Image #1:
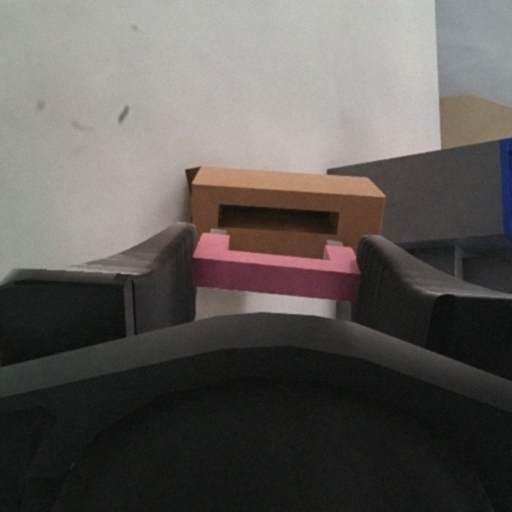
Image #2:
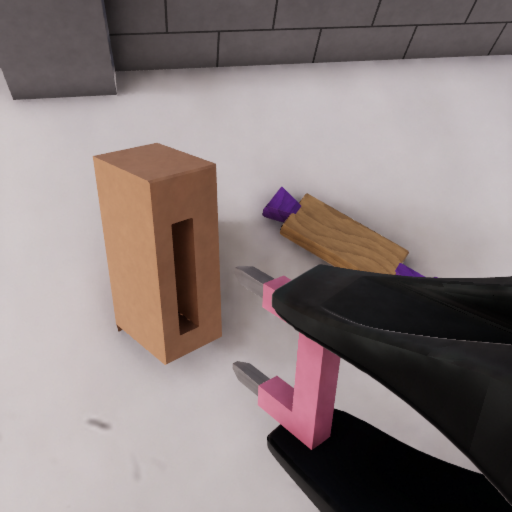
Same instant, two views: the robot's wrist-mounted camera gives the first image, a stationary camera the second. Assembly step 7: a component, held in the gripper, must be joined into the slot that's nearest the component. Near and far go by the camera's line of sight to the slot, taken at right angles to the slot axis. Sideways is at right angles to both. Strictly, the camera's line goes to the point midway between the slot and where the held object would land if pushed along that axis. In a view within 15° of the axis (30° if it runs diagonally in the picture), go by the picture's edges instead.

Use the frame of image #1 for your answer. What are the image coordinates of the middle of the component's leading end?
[275, 238]
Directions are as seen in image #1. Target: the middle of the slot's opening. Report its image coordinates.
[278, 219]
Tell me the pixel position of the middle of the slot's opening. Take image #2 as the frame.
[186, 278]
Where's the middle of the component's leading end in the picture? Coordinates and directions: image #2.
[235, 319]
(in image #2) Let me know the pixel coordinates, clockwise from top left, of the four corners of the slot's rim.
[171, 224], [192, 217], [198, 326], [179, 335]
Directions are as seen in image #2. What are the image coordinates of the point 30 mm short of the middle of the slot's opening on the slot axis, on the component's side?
[241, 313]
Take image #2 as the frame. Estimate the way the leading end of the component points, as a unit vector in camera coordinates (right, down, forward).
[-0.65, -0.36, 0.67]
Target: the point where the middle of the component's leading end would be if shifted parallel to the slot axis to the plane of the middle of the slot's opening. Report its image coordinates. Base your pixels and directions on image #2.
[183, 285]
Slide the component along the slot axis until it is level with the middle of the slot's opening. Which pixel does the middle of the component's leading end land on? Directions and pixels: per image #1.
[273, 215]
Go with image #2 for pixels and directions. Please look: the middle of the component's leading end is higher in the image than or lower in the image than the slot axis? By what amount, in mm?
3 mm lower
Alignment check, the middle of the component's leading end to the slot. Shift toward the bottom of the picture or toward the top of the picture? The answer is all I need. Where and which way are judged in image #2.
Up
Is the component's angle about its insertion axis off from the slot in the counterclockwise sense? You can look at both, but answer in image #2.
No.
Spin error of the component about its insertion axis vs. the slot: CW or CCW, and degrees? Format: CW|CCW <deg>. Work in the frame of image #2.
CW 2
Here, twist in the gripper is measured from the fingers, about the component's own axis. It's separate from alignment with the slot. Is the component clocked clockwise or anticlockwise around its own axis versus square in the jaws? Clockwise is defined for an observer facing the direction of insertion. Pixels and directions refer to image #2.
Clockwise
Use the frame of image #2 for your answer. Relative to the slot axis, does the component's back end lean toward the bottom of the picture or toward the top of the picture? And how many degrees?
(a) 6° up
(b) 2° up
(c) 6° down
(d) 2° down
d
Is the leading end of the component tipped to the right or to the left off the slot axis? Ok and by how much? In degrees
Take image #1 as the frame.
1° right
